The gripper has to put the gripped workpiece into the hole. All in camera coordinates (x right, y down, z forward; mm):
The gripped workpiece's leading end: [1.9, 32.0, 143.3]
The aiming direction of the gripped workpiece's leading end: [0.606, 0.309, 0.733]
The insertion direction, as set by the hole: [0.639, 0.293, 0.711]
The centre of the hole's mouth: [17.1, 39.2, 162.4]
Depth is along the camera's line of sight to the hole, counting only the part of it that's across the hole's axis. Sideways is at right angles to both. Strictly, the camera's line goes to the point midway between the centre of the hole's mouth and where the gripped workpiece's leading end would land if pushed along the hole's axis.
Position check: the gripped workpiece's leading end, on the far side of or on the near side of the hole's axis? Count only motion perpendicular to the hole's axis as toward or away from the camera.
near side
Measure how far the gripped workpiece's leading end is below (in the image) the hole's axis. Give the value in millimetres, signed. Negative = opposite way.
0.3
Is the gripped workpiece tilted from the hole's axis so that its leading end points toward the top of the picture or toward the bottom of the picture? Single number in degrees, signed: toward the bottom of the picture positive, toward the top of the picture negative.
1
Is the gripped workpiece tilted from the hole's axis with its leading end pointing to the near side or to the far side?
far side
